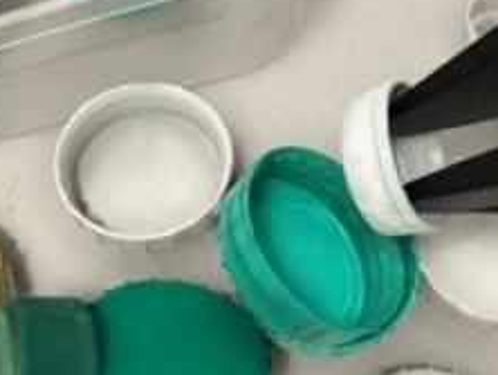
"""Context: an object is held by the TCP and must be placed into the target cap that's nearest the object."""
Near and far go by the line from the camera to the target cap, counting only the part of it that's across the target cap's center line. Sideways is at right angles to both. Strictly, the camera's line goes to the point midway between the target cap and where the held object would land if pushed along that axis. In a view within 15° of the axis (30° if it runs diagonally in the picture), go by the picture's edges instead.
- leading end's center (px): (370, 167)
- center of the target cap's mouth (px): (331, 234)
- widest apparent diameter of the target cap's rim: 197 px
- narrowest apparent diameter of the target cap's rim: 120 px
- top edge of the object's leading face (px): (348, 98)
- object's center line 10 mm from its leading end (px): (420, 154)
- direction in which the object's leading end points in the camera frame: [-0.80, 0.16, 0.57]
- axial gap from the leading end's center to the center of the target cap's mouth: 16 mm
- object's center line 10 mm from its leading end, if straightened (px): (409, 138)
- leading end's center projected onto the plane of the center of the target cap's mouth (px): (314, 208)
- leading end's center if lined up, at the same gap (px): (389, 195)
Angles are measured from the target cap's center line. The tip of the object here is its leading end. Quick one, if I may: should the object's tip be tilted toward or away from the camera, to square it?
Away
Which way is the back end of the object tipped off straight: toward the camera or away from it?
The back end is tipped away from the camera.
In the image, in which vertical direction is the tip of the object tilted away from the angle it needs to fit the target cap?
Up
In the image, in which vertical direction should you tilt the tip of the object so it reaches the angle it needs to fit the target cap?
Down
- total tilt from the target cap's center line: 21 degrees
